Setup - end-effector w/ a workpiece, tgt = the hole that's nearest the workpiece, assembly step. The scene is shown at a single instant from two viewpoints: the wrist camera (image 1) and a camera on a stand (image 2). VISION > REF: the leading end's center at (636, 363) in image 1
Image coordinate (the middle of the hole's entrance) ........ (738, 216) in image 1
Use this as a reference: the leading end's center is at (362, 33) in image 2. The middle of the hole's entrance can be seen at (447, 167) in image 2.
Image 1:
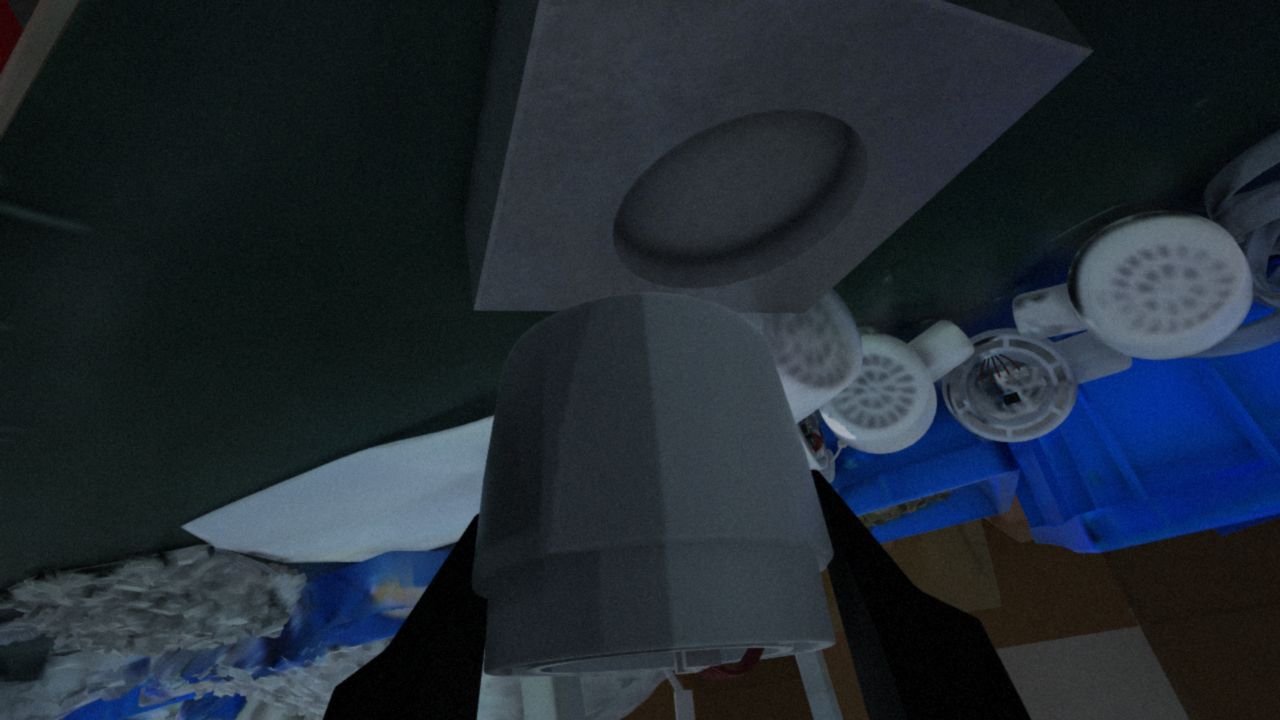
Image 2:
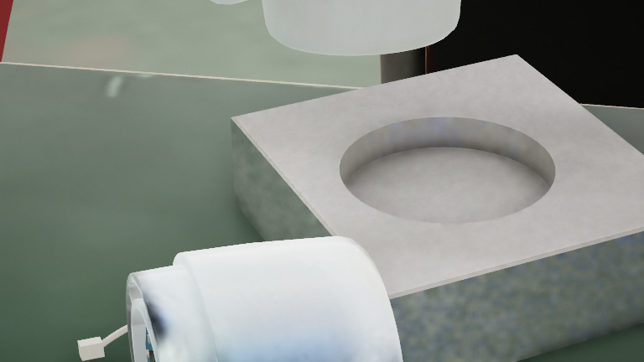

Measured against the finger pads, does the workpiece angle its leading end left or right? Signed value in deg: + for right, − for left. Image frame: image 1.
1
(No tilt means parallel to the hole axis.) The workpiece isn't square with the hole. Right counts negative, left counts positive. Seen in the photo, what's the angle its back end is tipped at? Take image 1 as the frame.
6°
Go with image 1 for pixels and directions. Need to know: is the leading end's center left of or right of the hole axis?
left
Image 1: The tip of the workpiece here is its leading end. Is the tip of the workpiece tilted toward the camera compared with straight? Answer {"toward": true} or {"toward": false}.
{"toward": false}
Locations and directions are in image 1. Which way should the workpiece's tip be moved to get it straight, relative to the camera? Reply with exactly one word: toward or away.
toward
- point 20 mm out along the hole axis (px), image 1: (764, 286)
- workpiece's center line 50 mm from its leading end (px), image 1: (657, 624)
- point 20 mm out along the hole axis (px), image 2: (448, 104)
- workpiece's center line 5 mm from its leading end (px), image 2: (362, 16)
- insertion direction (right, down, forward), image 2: [0.02, 0.87, 0.50]
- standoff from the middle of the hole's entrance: 31.8 mm
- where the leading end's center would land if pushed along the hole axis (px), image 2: (363, 132)
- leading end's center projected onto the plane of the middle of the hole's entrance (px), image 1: (608, 241)
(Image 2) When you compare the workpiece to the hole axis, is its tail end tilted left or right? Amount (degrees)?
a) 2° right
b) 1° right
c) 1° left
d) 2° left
d
